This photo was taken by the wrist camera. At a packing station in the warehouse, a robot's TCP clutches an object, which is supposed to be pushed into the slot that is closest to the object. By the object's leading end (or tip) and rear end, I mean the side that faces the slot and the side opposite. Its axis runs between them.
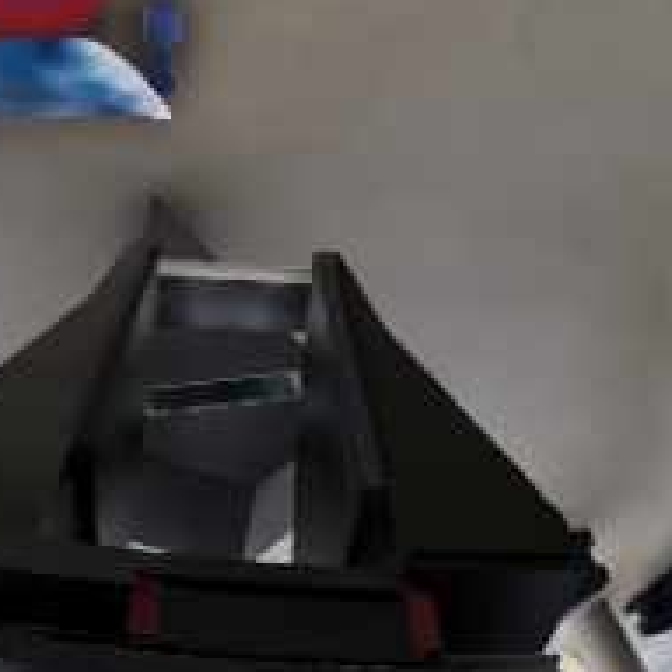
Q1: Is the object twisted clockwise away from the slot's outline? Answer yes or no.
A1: Yes
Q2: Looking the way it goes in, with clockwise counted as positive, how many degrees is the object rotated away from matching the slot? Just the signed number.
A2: +11
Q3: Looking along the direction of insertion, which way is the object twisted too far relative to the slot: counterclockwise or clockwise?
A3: clockwise
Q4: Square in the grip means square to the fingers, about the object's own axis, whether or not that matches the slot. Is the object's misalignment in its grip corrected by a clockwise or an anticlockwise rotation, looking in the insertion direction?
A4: Clockwise
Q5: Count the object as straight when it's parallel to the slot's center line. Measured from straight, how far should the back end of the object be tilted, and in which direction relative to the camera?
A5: 7°, toward the camera
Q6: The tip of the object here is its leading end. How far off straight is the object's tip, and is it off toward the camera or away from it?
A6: 7°, toward the camera
